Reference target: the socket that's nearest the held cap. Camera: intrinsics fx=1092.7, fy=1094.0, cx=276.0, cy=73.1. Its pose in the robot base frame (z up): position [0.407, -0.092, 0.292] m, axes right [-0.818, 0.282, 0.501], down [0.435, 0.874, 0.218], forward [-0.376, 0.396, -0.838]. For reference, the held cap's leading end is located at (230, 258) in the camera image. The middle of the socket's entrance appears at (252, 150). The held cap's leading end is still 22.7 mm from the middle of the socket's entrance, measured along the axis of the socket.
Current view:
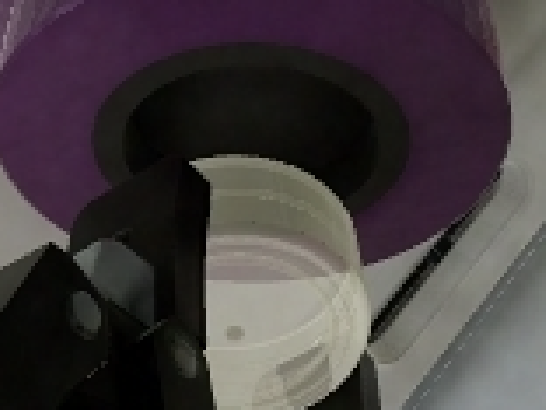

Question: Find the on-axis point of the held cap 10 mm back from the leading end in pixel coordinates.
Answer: (232, 299)
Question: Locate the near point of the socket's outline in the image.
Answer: (254, 64)
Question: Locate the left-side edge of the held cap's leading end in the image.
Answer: (101, 261)
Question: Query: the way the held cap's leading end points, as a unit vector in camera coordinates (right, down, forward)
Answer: [-0.07, -0.53, 0.85]
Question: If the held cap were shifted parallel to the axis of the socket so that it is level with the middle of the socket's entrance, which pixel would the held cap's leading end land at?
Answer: (233, 153)
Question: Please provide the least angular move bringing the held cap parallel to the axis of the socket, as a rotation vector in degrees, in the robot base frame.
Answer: [-14, 8, 6]
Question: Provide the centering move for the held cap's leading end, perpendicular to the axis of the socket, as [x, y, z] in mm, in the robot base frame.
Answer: [-2.8, 0.3, 2.1]
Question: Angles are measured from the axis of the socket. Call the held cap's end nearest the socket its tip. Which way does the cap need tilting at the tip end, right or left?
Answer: Right
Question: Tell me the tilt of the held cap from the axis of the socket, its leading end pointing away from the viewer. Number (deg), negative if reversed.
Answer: 17
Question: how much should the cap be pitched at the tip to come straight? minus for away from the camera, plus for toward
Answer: +17°
